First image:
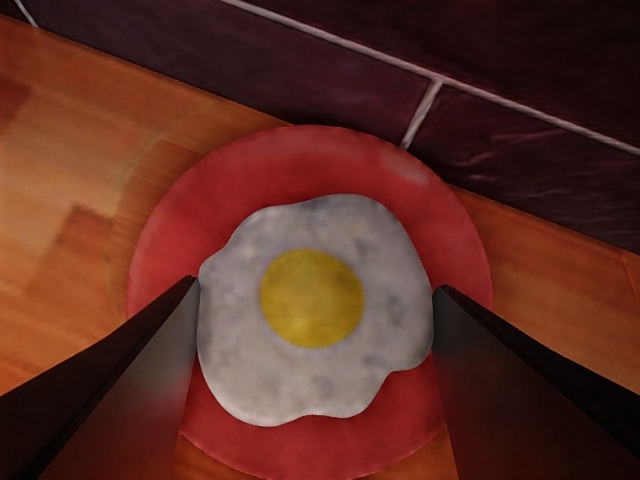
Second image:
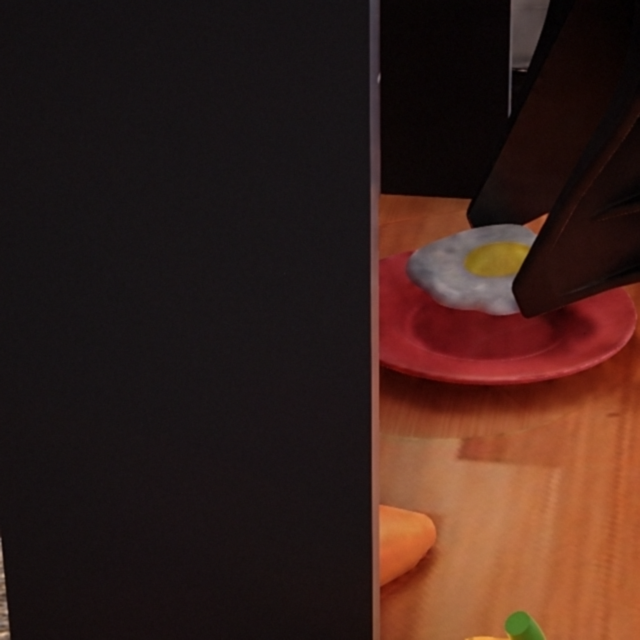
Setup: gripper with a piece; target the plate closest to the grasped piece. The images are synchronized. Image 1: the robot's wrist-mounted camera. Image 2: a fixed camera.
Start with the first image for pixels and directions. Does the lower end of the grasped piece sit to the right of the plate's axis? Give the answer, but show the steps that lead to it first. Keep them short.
Lower end at (312, 303), plate at (318, 289)
Gap along the axis ≈ 10.5 mm
Pushed straight in, it lands at (310, 308)
Its miss has a component of 8.2 px left
Scale that way ≈ 3.8 px/mm
Offset = 8.2 / 3.8 = 2.2 mm
Answer: no
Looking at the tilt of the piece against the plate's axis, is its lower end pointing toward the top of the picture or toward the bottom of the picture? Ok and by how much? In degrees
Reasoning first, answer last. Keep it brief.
Lower end at (312, 303)
10 mm back along its center line: (315, 293)
If it were straight, that would be at (314, 297)
The difference has a component of 3.4 px toward the top of the picture
At about 4.49 px/mm, that's 3.4 / 4.49 = 0.8 mm
Its tail end leans asin(0.8 / 10) = 5° that way, so its lower end points toward the bottom of the picture
Answer: down, 5 degrees
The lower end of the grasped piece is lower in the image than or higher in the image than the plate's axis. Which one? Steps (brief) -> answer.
Lower end at (312, 303), plate at (318, 289)
Gap along the axis ≈ 10.5 mm
Pushed straight in, it lands at (310, 308)
Its miss has a component of 19.0 px toward the bottom of the picture
Scale that way ≈ 3.8 px/mm
Offset = 19.0 / 3.8 = 5.0 mm
Answer: lower
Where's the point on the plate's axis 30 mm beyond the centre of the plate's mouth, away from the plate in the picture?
(327, 265)
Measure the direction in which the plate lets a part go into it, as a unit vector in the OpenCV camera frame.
[-0.07, 0.26, 0.96]
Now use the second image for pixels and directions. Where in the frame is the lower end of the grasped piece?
(501, 277)
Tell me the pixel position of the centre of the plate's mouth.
(483, 306)
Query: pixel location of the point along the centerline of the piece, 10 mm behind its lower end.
(499, 248)
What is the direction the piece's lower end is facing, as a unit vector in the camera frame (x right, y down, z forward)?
[0.09, 0.89, 0.45]
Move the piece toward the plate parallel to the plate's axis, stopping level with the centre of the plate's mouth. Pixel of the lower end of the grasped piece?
(500, 308)
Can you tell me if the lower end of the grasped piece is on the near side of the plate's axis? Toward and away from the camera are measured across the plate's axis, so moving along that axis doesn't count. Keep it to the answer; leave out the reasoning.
yes
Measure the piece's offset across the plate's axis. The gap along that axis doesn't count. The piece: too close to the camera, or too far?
Too close
